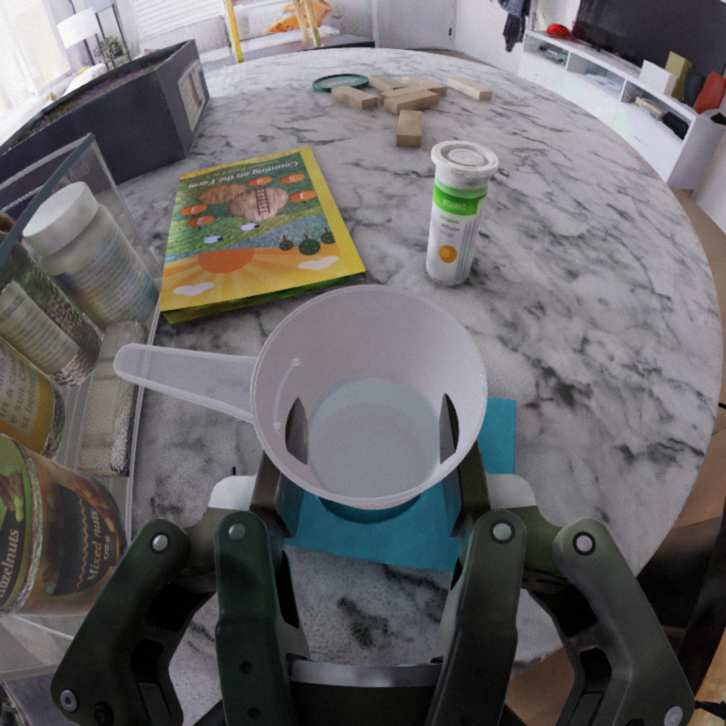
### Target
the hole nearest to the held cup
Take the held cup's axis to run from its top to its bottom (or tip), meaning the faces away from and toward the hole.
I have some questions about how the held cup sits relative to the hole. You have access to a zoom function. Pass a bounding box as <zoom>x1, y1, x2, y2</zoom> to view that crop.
<zoom>180, 300, 510, 630</zoom>
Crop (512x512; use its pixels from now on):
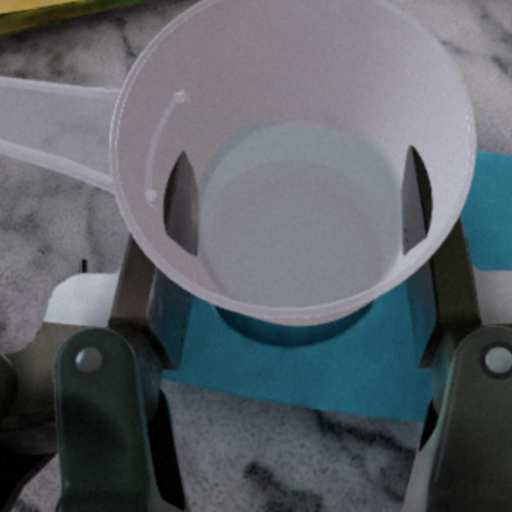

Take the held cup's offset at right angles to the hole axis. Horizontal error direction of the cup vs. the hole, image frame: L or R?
R

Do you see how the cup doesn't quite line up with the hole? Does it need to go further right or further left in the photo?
It needs to go further left.

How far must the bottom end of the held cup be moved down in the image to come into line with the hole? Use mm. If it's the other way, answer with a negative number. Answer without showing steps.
-0.6

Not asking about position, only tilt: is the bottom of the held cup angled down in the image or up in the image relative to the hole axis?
up

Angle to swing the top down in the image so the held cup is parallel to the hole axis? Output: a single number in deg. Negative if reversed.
-4.9

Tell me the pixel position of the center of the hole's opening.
(291, 249)

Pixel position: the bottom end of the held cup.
(300, 216)

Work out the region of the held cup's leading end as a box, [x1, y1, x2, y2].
[192, 115, 409, 325]

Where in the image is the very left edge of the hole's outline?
(193, 249)

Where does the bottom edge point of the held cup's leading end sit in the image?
(302, 326)

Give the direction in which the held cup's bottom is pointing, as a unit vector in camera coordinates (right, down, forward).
[0.06, 0.42, 0.90]

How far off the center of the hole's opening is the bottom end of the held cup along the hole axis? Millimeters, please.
Hard to tell from nearly end-on: probably 24 to 39 mm. A side view would help.

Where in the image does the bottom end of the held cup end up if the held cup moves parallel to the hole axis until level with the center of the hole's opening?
(302, 251)

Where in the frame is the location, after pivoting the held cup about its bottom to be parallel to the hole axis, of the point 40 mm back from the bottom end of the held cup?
(295, 125)
